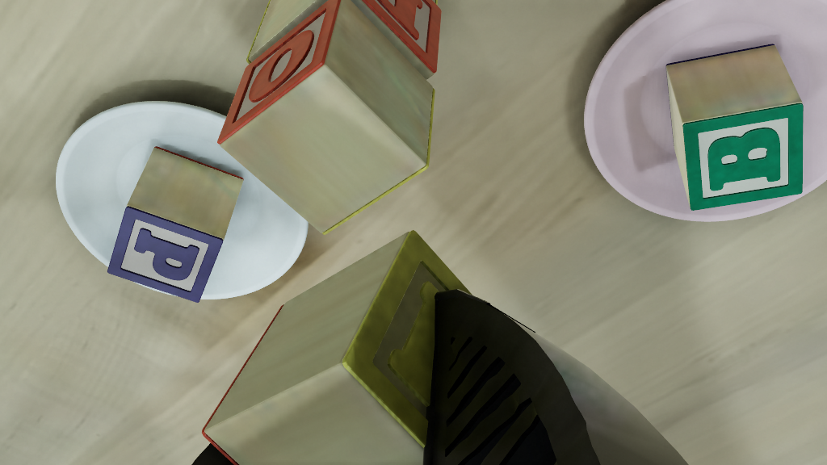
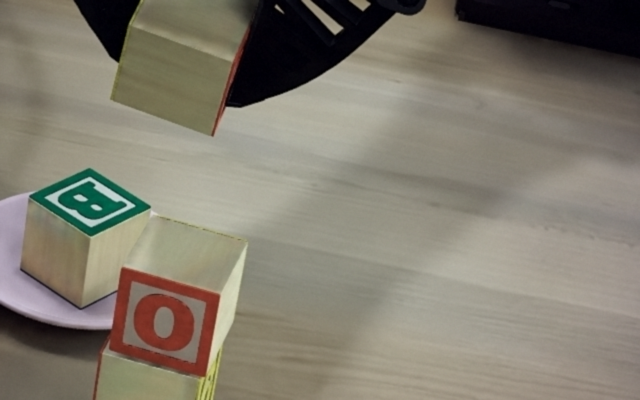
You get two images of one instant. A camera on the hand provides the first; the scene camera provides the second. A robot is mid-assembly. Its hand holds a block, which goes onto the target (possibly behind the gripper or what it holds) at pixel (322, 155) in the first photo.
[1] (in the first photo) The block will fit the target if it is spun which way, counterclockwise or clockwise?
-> clockwise
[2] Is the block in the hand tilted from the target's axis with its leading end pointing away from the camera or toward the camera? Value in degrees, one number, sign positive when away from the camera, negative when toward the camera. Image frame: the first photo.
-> 2
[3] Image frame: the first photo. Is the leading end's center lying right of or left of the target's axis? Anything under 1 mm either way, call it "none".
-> Right
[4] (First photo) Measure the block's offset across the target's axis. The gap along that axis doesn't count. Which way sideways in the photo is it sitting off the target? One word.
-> right
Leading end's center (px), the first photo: (404, 332)
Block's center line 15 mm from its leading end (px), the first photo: (373, 398)
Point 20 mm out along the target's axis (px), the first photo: (307, 221)
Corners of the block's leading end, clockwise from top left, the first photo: (282, 303), (413, 227), (533, 362), (396, 419)
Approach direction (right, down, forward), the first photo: [0.06, -0.65, 0.76]
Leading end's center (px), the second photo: (176, 86)
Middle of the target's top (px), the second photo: (185, 253)
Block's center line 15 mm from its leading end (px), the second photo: (187, 47)
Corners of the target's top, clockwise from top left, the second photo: (152, 212), (249, 240), (220, 295), (120, 267)
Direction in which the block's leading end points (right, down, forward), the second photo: [-0.24, 0.67, 0.70]
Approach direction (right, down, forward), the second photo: [-0.17, 0.83, 0.53]
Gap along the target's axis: 44 mm
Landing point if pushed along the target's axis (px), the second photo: (155, 217)
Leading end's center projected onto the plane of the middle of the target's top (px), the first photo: (419, 166)
